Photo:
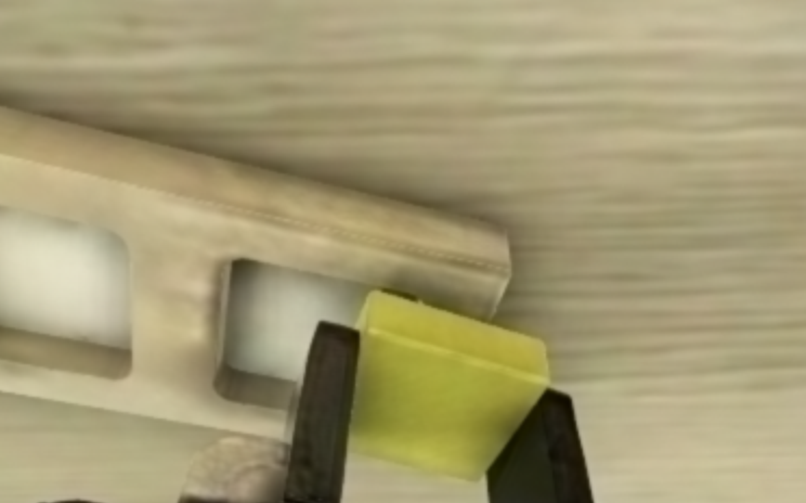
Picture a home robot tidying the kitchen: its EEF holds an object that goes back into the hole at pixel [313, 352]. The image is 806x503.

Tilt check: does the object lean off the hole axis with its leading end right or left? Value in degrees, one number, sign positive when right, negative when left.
0

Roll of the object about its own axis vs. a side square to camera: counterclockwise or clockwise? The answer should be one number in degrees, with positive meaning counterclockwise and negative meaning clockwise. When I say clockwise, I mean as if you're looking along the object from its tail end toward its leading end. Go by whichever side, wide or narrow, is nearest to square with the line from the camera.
-22

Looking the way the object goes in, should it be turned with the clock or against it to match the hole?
Against it

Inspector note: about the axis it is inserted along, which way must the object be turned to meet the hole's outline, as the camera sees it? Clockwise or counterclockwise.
counterclockwise

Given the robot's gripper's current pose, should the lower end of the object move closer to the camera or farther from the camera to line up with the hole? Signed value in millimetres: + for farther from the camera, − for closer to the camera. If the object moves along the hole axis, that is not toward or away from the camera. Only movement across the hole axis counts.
+2.9
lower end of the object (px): (429, 372)
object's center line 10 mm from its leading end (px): (429, 412)
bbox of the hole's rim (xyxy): [211, 252, 430, 430]
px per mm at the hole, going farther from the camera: 3.9
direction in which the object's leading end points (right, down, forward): [0.01, -0.72, 0.70]
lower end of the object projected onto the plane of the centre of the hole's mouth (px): (429, 350)
